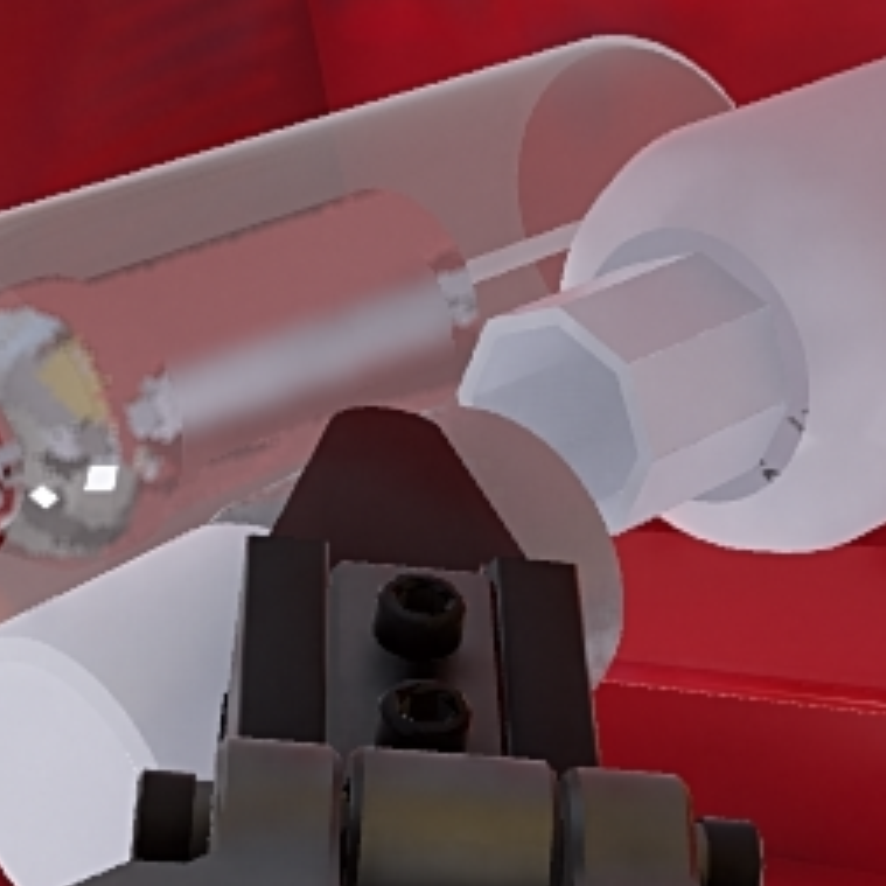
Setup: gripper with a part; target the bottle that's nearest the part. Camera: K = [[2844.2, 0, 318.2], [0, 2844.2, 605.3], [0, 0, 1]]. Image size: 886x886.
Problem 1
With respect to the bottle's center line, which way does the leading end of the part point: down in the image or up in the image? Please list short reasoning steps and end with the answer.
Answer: Leading end at (499, 557)
30 mm back along its center line: (218, 711)
If it were straight, that would be at (216, 690)
The difference has a component of 20.1 px down in the image
At about 14.52 px/mm, that's 20.1 / 14.52 = 1.4 mm
Its tail end leans asin(1.4 / 30) = 3° that way, so its leading end points up in the image
=> up

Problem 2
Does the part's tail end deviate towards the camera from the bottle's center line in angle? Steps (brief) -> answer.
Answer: If it were straight, the part would be seen about 46° from end-on
It's seen about 47° from end-on
Its tail end leans 47 - 46 = 1° away from the camera, so its leading end points towards the camera
=> no

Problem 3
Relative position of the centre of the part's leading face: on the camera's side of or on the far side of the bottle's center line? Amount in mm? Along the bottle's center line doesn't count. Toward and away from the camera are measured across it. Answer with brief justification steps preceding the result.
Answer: Leading end at (499, 557), bottle at (552, 426)
Gap along the axis ≈ 15.6 mm
Pushed straight on, it lands at (626, 497)
Its miss has a component of 37.9 px towards the camera
Scale that way ≈ 9.21 px/mm
Offset = 37.9 / 9.21 = 4.1 mm
=> 4.1 mm to the camera's side

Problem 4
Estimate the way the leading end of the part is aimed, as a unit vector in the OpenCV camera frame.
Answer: [0.69, -0.37, 0.63]

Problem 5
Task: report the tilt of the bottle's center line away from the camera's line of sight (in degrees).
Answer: 43
